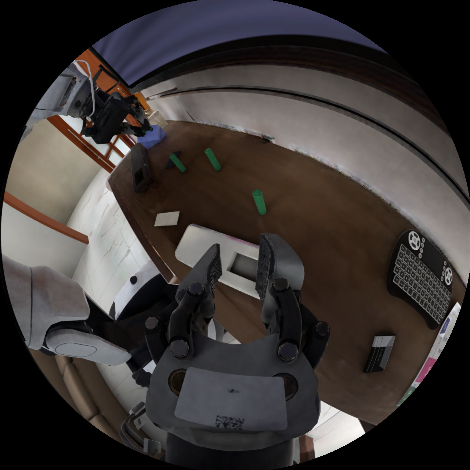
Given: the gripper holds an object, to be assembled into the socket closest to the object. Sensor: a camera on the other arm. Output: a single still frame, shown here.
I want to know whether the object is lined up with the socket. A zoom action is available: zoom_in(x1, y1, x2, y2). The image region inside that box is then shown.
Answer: zoom_in(110, 90, 210, 190)
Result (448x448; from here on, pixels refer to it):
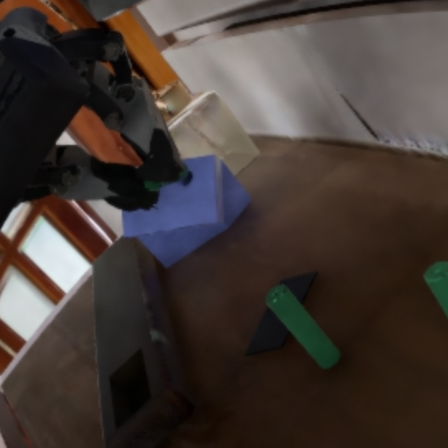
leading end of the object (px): (180, 171)
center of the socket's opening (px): (183, 177)
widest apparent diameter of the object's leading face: 18 px
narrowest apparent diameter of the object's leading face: 17 px
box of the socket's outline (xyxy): [174, 168, 192, 186]
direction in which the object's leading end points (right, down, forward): [-0.16, -0.67, 0.72]
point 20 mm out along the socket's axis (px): (177, 175)
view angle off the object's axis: 18 degrees
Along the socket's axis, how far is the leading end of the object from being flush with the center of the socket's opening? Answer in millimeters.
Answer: Can't tell exactly when looking along the axis: roughly 0 to 36 mm. A side view would settle it.
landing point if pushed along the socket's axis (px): (187, 174)
